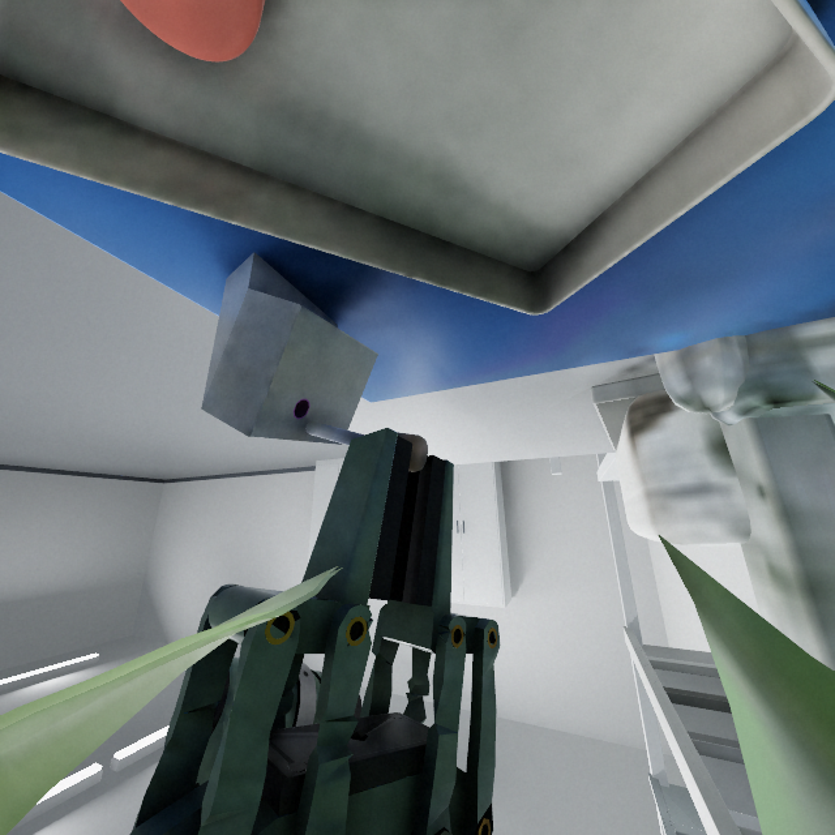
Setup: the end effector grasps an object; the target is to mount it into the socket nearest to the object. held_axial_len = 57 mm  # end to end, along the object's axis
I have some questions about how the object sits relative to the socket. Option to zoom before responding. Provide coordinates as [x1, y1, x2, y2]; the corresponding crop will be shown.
[270, 350, 410, 490]
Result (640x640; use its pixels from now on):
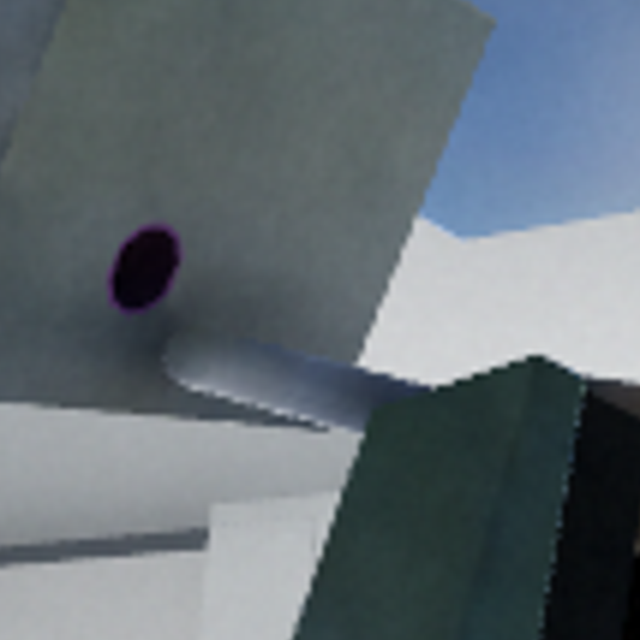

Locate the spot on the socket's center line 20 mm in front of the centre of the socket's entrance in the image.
[307, 347]

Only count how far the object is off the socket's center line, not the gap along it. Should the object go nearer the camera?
Yes

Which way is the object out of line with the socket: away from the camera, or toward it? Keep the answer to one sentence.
It is out of line away from the camera.

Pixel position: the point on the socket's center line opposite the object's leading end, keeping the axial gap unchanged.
[153, 272]

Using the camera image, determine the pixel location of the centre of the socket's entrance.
[145, 269]

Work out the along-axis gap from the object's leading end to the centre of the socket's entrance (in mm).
1.0

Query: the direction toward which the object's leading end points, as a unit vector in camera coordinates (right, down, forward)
[-0.89, -0.15, 0.43]

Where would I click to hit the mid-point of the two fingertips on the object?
[606, 498]

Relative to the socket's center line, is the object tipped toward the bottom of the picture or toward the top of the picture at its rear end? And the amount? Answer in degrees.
11.1° up

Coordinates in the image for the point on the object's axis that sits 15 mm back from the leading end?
[302, 379]

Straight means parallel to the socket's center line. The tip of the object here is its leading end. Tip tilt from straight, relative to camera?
4.8° away from the camera.

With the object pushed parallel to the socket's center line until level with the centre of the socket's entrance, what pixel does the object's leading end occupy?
[173, 349]

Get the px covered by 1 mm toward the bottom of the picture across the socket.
10.8

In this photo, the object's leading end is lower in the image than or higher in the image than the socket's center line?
Lower

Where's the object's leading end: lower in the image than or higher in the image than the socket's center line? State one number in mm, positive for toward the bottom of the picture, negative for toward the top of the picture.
5.6

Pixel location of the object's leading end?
[181, 353]
